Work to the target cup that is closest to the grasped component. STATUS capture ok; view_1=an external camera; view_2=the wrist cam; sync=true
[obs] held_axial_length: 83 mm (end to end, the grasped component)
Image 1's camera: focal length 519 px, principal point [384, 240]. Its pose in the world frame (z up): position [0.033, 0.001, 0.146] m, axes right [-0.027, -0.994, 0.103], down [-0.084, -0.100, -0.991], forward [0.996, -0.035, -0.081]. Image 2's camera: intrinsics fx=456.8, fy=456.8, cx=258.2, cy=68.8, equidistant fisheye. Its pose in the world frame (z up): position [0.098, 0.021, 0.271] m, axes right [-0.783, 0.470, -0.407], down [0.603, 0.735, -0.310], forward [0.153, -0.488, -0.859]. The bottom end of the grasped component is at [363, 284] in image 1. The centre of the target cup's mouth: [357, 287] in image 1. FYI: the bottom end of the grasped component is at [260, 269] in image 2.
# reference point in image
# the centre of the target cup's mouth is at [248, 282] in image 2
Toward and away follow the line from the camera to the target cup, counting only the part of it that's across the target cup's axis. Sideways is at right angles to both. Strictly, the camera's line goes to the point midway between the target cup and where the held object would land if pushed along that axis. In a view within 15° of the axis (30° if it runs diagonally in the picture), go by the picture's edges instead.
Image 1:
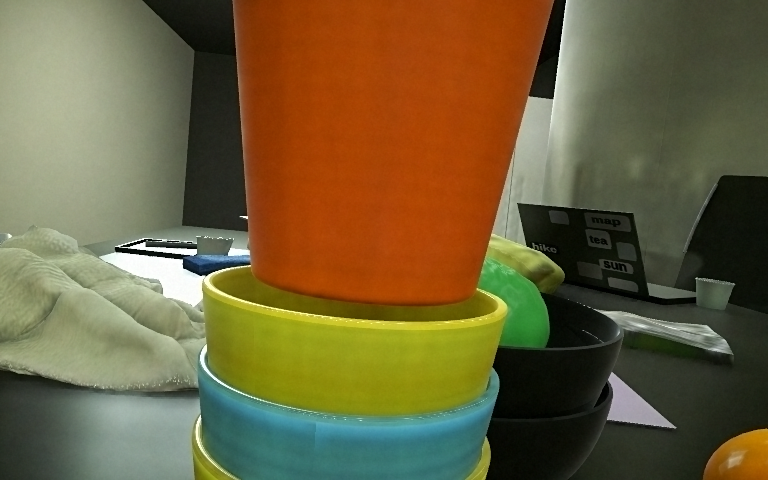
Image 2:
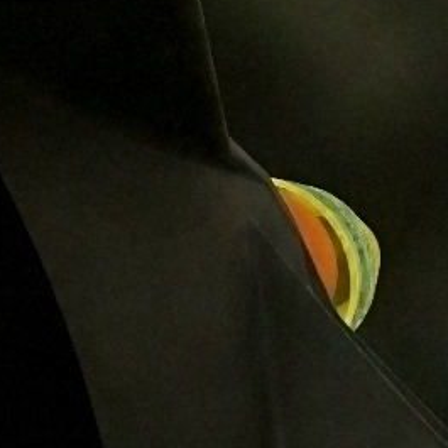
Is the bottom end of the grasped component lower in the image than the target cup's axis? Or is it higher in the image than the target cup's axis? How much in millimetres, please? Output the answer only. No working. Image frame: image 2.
4 mm higher
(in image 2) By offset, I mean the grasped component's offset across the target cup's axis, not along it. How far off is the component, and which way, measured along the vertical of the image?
4 mm toward the top
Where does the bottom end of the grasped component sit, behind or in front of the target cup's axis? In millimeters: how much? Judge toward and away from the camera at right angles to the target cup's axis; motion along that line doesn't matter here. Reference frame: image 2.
7 mm in front
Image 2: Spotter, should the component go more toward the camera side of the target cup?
No
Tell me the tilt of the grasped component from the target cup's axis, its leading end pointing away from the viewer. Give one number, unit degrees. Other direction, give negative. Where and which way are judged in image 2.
-1
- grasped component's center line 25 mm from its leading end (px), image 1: [373, 184]
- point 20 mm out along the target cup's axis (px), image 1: [364, 211]
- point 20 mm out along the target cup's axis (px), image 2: [220, 289]
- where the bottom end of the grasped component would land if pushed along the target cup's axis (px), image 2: [263, 268]
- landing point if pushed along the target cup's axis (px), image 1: [363, 293]
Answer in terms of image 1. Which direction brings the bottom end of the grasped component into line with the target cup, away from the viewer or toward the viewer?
away
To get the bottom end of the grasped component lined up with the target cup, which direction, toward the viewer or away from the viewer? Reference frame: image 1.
away
